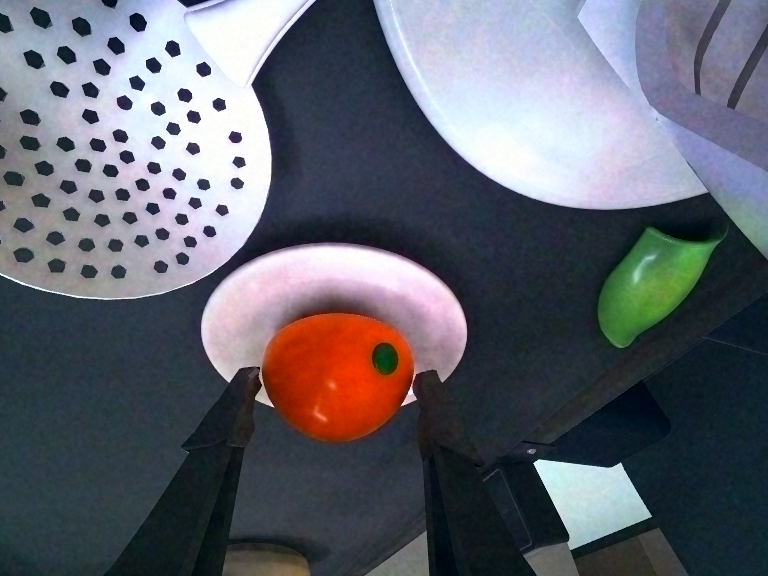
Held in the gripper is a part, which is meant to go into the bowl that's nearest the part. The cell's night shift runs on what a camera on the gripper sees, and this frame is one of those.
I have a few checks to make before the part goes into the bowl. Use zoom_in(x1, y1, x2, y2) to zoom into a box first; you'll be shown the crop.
zoom_in(90, 150, 490, 550)
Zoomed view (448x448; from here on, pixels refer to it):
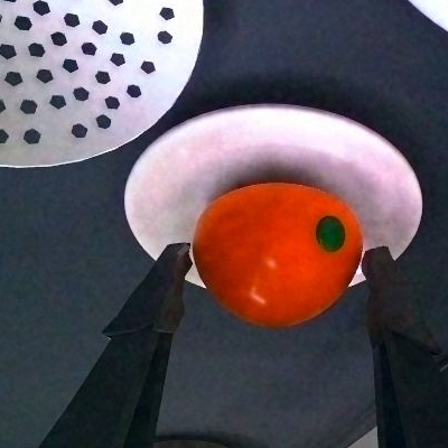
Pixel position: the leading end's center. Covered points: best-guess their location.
[279, 241]
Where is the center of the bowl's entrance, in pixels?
[278, 228]
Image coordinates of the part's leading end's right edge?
[361, 243]
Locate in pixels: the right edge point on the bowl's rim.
[405, 230]
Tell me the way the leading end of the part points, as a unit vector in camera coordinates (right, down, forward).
[-0.05, -0.65, 0.76]
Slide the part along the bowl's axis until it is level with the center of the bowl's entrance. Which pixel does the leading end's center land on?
[279, 234]
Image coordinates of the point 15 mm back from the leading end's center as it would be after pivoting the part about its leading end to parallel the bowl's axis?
[278, 280]
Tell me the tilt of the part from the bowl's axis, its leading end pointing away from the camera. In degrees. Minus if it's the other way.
1
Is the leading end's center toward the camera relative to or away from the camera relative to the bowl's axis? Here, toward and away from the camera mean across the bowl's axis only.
away
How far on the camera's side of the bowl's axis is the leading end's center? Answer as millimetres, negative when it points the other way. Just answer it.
-3.6
